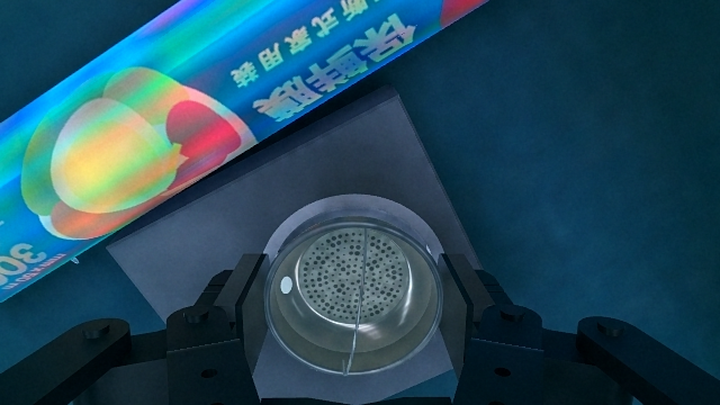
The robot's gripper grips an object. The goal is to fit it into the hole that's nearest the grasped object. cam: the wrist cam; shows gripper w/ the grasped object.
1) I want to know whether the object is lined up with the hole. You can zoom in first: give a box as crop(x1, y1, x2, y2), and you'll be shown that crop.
crop(200, 15, 590, 405)
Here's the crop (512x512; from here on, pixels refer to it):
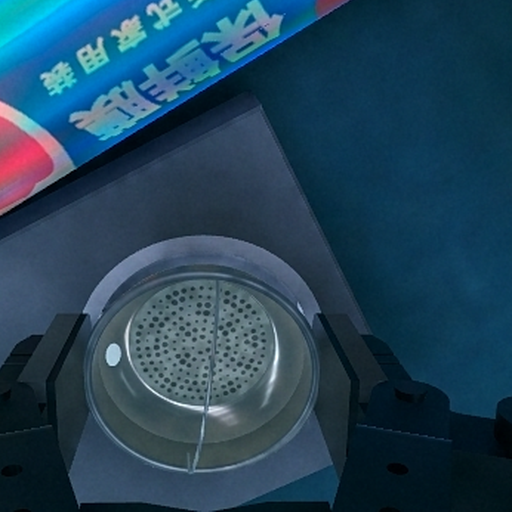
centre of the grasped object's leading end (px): [201, 344]
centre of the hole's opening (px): [202, 351]
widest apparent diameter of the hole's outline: 216 px
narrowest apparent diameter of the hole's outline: 188 px
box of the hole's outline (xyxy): [93, 251, 308, 440]
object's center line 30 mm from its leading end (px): [203, 422]
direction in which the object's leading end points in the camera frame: [-0.02, -0.37, 0.93]
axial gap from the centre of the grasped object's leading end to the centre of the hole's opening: 18.4 mm
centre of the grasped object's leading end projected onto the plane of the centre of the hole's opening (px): [199, 309]
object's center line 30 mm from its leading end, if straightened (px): [205, 421]
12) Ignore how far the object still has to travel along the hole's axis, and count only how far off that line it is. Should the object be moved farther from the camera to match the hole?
Yes
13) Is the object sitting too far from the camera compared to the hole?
No
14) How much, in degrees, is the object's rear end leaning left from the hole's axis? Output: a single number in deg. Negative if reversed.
+1
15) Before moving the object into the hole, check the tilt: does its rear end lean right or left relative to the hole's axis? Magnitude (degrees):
left, 1°
